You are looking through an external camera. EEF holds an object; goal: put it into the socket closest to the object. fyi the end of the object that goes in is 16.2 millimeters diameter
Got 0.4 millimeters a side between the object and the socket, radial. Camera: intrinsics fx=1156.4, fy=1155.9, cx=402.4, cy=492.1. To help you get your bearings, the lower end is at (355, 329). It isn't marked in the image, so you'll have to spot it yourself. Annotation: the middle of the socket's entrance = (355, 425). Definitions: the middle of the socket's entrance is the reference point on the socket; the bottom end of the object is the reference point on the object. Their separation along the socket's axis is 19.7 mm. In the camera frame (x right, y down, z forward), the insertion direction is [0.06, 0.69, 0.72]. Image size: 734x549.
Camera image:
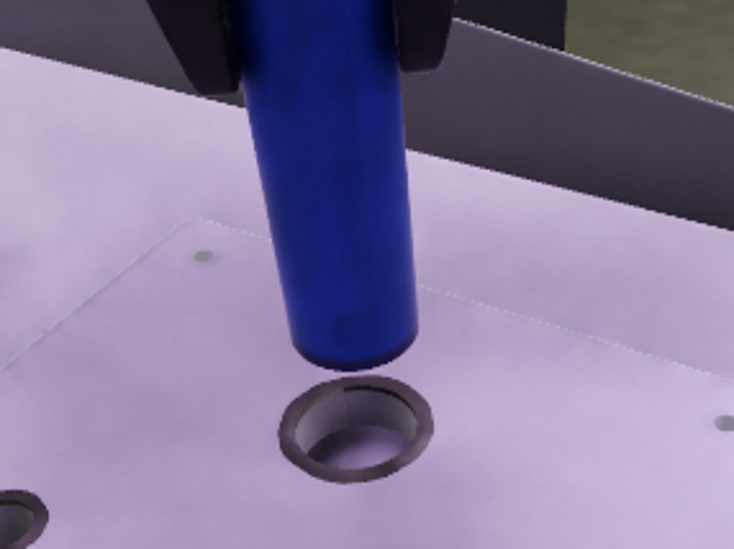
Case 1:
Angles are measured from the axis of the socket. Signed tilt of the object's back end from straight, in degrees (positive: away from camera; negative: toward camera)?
-4°
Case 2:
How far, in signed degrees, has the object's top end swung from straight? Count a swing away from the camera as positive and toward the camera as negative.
-4°
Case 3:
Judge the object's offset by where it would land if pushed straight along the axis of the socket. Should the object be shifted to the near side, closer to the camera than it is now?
No
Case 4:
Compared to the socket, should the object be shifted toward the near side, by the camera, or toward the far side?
Toward the far side, 4.0 mm.
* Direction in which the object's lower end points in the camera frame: [0.07, 0.64, 0.76]
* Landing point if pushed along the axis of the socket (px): (368, 444)
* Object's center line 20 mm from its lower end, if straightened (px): (338, 188)
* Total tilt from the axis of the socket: 4°
